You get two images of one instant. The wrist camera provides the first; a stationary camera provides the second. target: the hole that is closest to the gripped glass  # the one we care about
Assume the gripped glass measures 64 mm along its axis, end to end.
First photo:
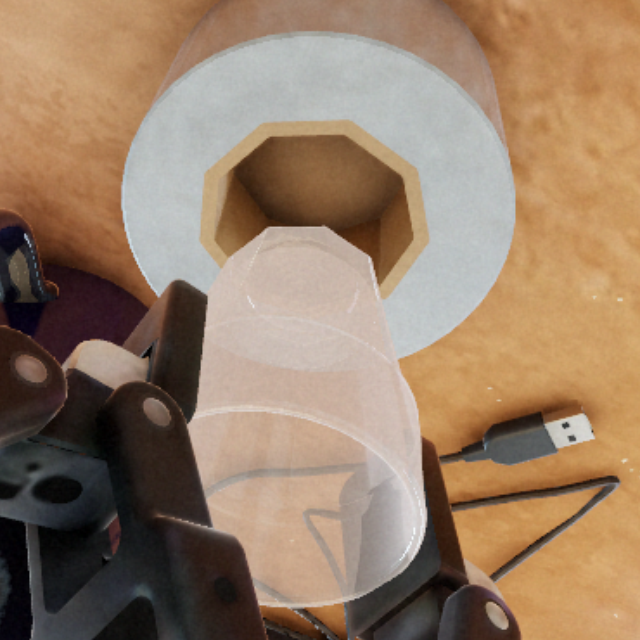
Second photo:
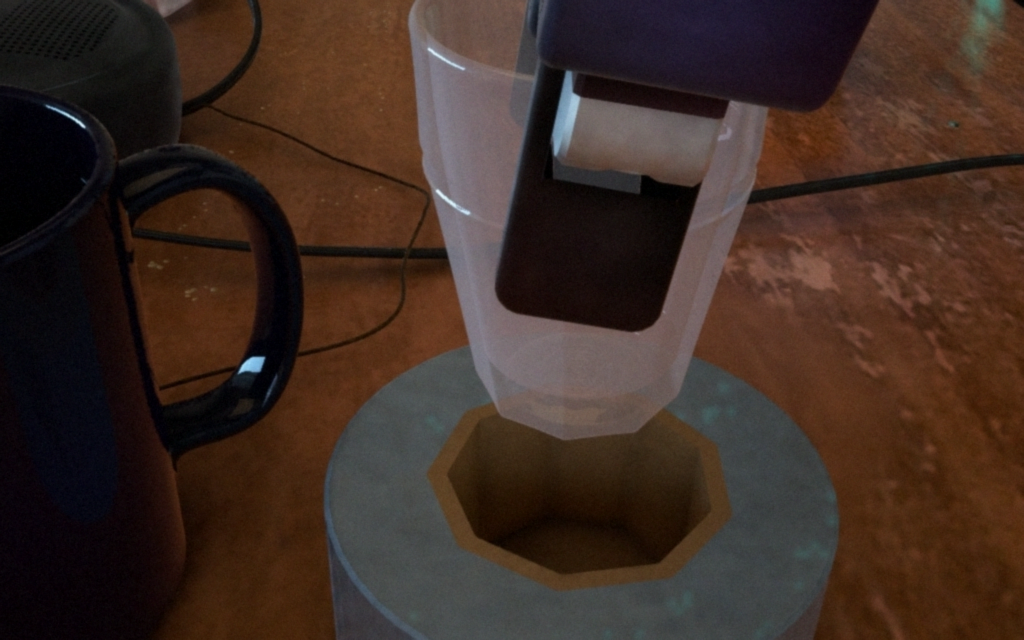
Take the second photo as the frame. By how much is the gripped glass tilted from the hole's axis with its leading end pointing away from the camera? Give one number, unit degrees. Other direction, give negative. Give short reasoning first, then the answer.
Leading end at x=578, y=376
30 mm back along its center line: x=585, y=223
If it were straight, that would be at x=589, y=221
The difference has a component of 1.9 px toward the camera
At about 3.24 px/mm, that's 1.9 / 3.24 = 0.6 mm
Its rear end leans asin(0.6 / 30) = 1° that way, so its leading end points away from the camera
Answer: 1
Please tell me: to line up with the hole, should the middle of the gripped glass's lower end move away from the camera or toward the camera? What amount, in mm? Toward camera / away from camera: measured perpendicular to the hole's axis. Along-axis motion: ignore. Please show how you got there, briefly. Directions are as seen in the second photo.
The second photo: leading end at x=578, y=376, hole at x=580, y=476
The first photo: leading end at x=301, y=286, hole at x=310, y=223
Let g be the gap along the axis, d the offset away from the second photo's camera, and s the offset to the right in the second photo
s ≈ -1.6 mm
In the second photo it looks 16.5 mm out along the axis: 0.74 g + 0.67 d = 16.5
In the first photo it looks 13.7 mm out along the axis: 0.52 g - 0.5 d - 0.69 s = 13.7
Solving: g = 23.2 mm, d = -1.0 mm
Answer: away, 1.0 mm
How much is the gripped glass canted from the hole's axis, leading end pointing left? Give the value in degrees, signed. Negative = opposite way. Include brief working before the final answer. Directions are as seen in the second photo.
Leading end at x=578, y=376
30 mm back along its center line: x=585, y=223
If it were straight, that would be at x=589, y=221
The difference has a component of 3.7 px left
At about 6.53 px/mm, that's 3.7 / 6.53 = 0.6 mm
Its rear end leans asin(0.6 / 30) = 1° that way, so its leading end points right
Answer: -1
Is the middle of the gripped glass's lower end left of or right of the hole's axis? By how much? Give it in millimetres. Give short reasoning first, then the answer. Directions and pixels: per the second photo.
Leading end at x=578, y=376, hole at x=580, y=476
Gap along the axis ≈ 23.3 mm
Pushed straight in, it lands at x=571, y=479
Its miss has a component of 8.8 px left
Scale that way ≈ 5.56 px/mm
Offset = 8.8 / 5.56 = 1.6 mm
Answer: left, 1.6 mm
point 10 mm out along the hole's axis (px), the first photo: x=307, y=246
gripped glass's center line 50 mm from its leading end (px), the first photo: x=276, y=456
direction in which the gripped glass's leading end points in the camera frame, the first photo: [0.17, -0.62, 0.77]
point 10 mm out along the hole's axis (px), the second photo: x=583, y=433
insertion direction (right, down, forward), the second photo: [-0.02, 0.82, 0.57]
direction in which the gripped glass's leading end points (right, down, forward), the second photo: [0.00, 0.81, 0.58]
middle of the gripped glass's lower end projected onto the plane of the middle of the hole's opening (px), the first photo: x=309, y=230
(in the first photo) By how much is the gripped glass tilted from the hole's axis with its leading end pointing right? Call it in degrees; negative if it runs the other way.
0
